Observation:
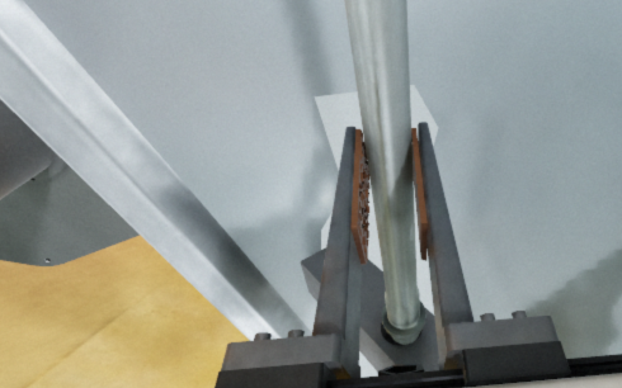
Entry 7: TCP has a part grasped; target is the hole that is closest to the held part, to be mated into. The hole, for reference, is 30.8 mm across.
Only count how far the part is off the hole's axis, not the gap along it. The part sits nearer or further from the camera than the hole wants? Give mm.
Nearer, 5 mm.

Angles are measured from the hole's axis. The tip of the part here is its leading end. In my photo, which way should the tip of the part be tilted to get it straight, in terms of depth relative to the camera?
Toward the camera

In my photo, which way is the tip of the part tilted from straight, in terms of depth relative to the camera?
Away from the camera

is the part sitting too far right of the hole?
yes

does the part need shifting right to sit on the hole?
no

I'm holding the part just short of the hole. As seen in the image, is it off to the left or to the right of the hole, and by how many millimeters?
To the right, 2 mm
